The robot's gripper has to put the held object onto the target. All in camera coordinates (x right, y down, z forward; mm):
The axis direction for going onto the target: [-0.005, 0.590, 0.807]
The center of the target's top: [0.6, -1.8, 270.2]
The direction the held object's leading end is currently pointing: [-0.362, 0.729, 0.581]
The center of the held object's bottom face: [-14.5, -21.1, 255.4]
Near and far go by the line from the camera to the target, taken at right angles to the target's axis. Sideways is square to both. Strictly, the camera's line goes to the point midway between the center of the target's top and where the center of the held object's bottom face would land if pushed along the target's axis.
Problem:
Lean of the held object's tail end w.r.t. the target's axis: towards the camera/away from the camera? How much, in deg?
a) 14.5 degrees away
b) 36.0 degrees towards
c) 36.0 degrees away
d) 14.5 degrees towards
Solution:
a

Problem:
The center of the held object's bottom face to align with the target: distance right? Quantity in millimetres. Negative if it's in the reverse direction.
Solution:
14.9

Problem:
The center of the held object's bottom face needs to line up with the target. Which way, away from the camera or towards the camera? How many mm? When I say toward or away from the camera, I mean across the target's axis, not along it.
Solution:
7.4 mm towards

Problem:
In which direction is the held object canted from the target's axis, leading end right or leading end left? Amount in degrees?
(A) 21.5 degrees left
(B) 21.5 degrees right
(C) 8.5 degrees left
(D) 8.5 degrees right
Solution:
A
